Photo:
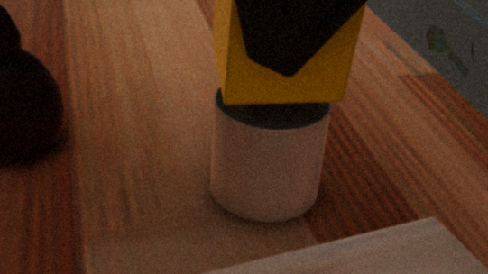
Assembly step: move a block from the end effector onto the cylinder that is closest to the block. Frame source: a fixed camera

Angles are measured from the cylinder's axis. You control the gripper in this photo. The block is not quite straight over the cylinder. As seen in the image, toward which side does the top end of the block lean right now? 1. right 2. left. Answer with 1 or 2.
1
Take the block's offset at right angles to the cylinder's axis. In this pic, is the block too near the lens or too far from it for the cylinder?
Too far
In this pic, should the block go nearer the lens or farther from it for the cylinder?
Nearer
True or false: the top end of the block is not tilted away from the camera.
True
